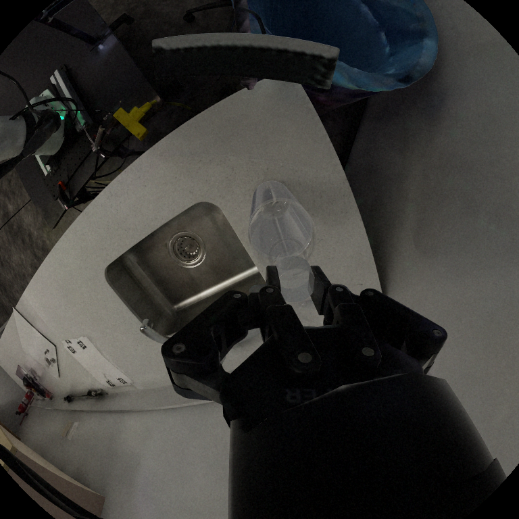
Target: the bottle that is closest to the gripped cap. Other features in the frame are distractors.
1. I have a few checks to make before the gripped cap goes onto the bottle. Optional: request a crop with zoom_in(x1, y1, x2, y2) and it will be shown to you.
zoom_in(240, 220, 340, 320)
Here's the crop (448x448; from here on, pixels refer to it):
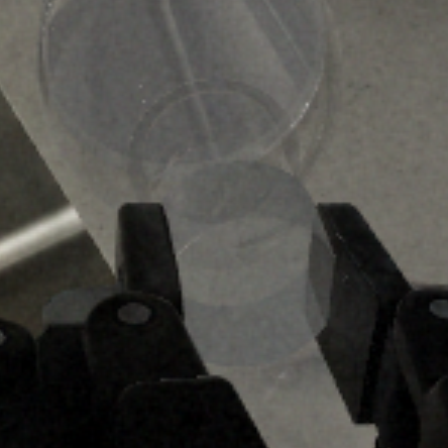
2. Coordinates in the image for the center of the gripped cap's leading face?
[234, 236]
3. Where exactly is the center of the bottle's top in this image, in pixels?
[215, 164]
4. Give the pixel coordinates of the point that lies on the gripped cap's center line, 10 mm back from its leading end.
[242, 269]
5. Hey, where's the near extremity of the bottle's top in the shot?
[193, 84]
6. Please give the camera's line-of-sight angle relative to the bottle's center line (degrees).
26.2°
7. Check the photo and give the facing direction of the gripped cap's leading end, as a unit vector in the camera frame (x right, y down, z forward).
[-0.01, -0.49, 0.87]
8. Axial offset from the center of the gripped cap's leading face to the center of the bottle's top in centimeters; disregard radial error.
2.19 cm
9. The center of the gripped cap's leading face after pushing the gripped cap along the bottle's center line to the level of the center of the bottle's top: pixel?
[219, 180]
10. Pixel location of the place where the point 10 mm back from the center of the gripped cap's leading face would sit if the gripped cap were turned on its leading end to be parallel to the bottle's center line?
[242, 266]
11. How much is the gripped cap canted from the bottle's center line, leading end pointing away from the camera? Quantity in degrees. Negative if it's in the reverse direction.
-3.6
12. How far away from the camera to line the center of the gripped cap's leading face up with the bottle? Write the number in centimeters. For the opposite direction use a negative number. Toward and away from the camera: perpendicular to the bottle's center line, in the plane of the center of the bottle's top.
-0.35
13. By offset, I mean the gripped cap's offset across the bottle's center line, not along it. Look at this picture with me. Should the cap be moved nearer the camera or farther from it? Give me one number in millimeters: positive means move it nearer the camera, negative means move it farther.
+3.5 mm
